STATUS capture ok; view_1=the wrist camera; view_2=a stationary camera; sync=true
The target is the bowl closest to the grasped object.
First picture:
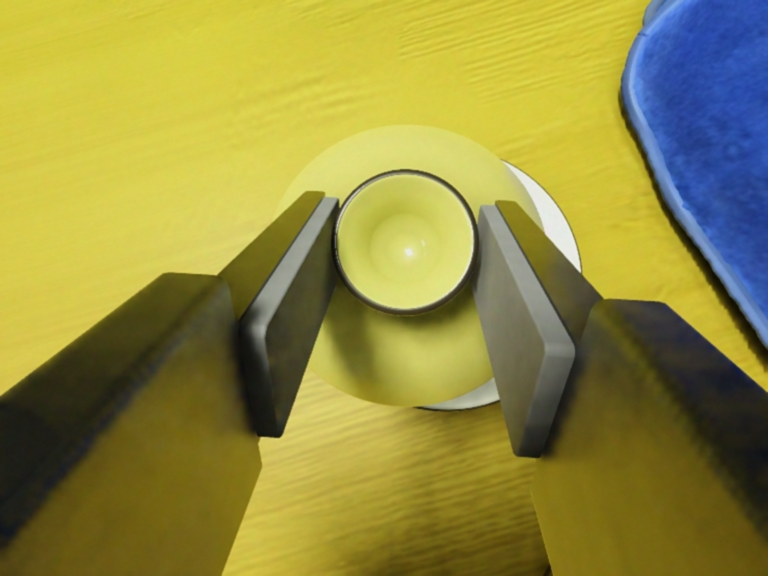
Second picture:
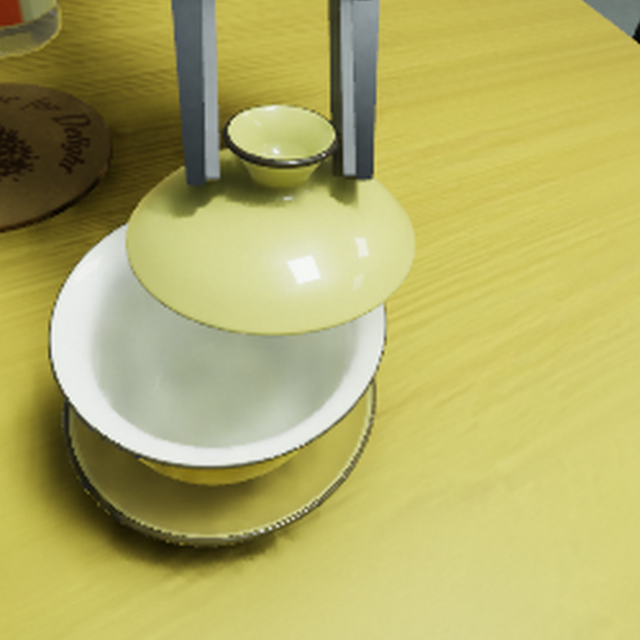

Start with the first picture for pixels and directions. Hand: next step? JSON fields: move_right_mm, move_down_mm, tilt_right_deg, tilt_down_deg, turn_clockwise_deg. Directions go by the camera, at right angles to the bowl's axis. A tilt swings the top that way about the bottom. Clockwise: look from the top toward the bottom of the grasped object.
{"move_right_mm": 12.6, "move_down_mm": -4.9, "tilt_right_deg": 0, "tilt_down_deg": -9, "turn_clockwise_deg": 0}
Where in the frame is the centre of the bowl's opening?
(442, 269)
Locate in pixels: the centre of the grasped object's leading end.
(404, 262)
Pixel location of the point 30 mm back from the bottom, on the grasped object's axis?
(404, 242)
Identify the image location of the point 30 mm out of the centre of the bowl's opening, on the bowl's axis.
(452, 239)
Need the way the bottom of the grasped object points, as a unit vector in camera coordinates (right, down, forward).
[0.05, 0.07, 1.00]
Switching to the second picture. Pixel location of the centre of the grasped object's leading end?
(276, 232)
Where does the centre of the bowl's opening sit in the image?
(227, 309)
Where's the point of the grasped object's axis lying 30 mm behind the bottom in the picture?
(282, 137)
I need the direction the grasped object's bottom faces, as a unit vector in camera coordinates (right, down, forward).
[-0.15, 0.83, 0.53]
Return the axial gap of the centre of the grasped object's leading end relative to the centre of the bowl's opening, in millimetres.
25.4 mm
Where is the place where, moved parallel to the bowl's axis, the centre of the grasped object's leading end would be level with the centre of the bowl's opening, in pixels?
(270, 291)
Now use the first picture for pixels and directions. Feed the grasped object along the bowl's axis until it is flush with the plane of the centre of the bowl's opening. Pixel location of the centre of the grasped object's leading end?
(404, 284)
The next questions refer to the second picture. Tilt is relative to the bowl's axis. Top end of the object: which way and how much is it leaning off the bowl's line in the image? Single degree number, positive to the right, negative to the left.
-2°
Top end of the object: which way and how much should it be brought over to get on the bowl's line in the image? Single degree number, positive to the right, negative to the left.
2°
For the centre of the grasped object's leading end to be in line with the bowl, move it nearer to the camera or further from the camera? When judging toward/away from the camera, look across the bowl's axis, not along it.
Nearer
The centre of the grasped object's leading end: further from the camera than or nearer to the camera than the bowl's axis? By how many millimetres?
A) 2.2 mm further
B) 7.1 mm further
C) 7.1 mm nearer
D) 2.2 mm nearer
B
